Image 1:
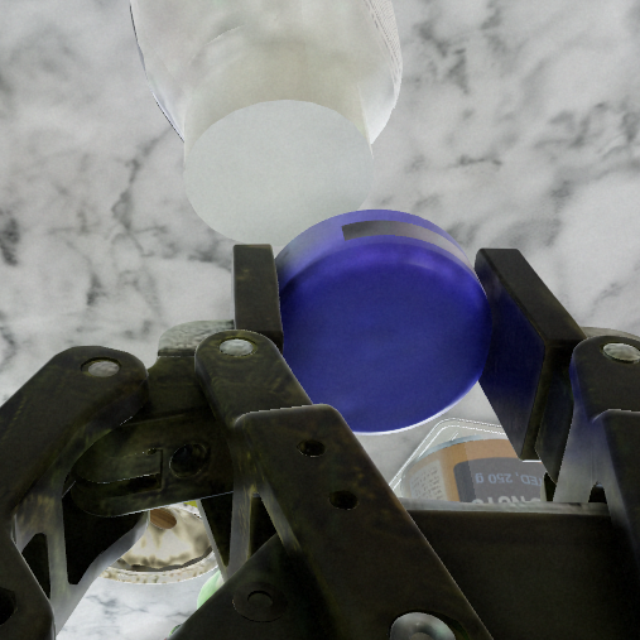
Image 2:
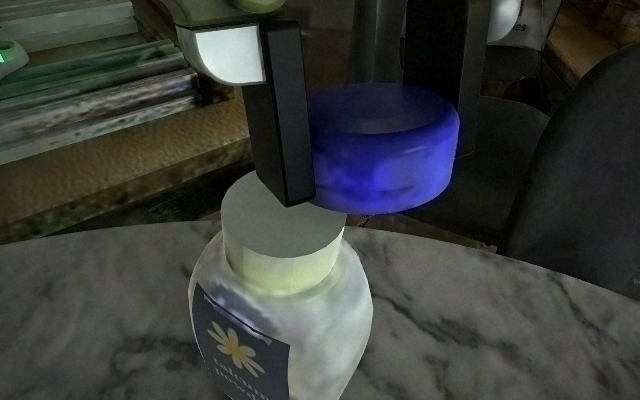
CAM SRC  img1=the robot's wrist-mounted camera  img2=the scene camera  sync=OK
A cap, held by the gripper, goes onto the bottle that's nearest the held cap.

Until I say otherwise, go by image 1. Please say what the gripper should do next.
Swing the cap's tail end 2° left and 16° to the far side, pivoting on its leading end. Shift the cap 13.3 mm left and 16.2 mm to the near side. Then guide it straight on.
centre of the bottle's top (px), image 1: [278, 179]
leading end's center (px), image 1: [364, 302]
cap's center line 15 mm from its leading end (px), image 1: [376, 345]
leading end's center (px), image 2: [368, 172]
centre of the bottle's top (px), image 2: [285, 206]
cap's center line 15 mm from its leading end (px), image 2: [369, 114]
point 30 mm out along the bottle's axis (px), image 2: [289, 121]
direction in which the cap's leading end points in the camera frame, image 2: [0.05, 0.85, 0.53]
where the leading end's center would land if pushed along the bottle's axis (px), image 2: [356, 223]
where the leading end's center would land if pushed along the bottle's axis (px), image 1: [353, 230]
